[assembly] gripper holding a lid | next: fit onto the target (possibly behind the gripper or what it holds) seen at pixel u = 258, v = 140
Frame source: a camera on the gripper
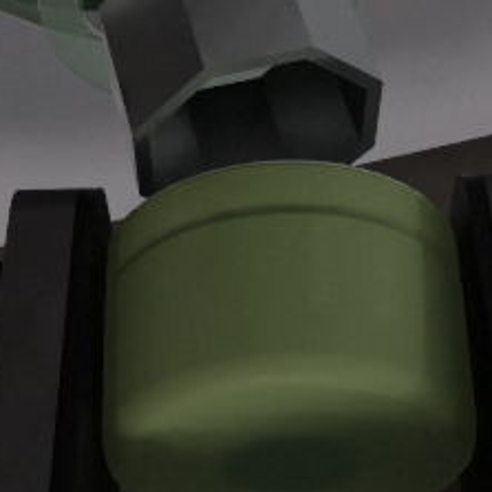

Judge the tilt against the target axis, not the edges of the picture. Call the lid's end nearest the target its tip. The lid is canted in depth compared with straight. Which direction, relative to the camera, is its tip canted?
Away from the camera
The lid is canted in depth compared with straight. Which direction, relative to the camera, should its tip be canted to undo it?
Toward the camera
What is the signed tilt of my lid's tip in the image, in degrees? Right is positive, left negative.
12.6°
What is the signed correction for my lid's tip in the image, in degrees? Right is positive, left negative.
-12.6°
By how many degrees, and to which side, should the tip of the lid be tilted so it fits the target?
12.6° to the left
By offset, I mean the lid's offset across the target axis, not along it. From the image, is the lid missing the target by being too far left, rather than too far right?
Yes
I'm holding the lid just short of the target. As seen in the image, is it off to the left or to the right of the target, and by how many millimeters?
To the left, 1.6 mm
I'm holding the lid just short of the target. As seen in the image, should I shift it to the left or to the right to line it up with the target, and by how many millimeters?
To the right, 1.6 mm
